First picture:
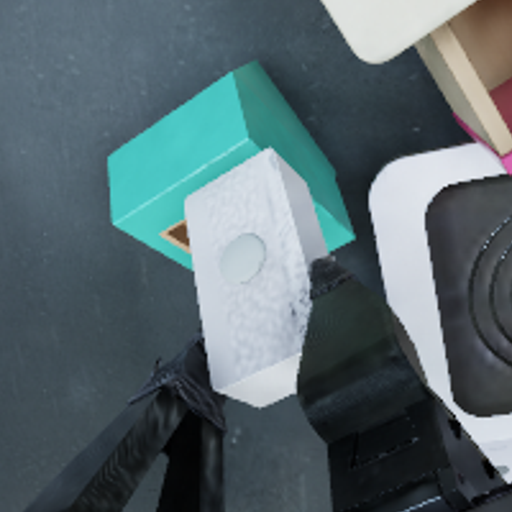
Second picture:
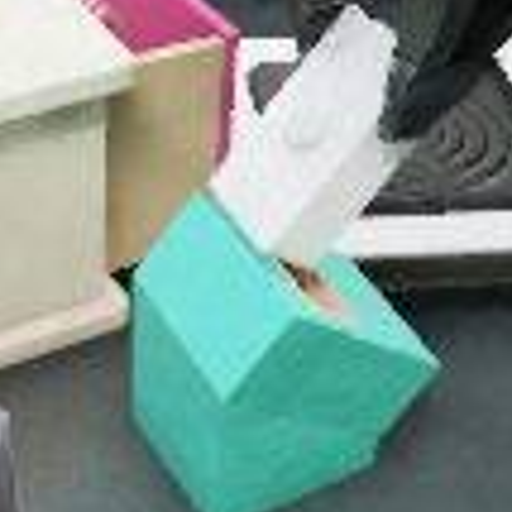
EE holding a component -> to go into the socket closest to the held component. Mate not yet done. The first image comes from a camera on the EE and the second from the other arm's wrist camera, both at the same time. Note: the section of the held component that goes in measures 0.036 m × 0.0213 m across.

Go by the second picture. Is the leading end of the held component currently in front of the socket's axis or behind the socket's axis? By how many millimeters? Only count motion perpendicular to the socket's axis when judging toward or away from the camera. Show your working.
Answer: The second picture: leading end at [257, 228], socket at [304, 275]
The first picture: leading end at [245, 188], socket at [225, 222]
Let g be the gap along the axis, d the offset away from the second picture's camera, and s the offset to the right in the second picture
s ≈ -19.9 mm
In the second picture it looks 1.8 mm out along the axis: 0.97 g + 0.25 d + 0.01 s = 1.8
In the first picture it looks 8.7 mm across the axis (right is positive): 0.94 d - 0.35 s = 8.7
Solving: g = 1.6 mm, d = 1.8 mm
Answer: Behind, 1.8 mm
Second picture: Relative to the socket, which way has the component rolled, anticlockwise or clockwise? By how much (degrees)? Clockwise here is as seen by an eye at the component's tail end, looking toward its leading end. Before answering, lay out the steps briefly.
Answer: Across its leading end, its midline runs from [229, 194] to [285, 264]
Matched to the socket, that would run from [229, 193] to [286, 265]
So it's rolled about 1° clockwise
Answer: Clockwise, 1°
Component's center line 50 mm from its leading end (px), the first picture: [273, 315]
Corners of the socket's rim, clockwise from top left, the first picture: [165, 233], [248, 182], [283, 211], [204, 257]
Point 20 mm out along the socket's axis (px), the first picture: [234, 267]
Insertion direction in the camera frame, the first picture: [-0.23, -0.80, 0.56]
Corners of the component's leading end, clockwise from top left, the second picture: [207, 183], [251, 204], [307, 274], [262, 255]
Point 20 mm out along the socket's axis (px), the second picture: [346, 224]
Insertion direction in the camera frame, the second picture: [-0.61, 0.75, 0.25]
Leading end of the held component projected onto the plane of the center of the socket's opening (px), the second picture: [254, 232]
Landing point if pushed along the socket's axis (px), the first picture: [244, 184]
